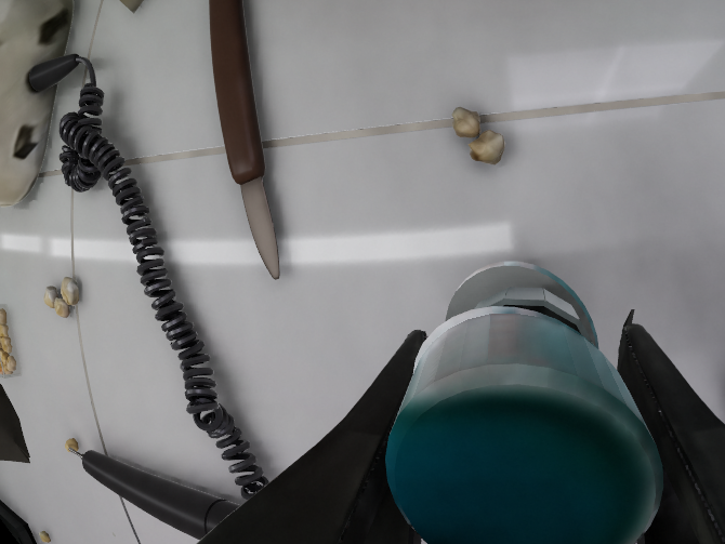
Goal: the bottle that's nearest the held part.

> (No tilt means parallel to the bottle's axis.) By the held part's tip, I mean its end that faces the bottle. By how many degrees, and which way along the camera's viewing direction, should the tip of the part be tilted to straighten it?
10° away from the camera
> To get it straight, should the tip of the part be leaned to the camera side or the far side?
Lean it 10° to the far side.
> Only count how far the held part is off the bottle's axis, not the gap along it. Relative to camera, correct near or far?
Near
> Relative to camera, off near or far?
Far
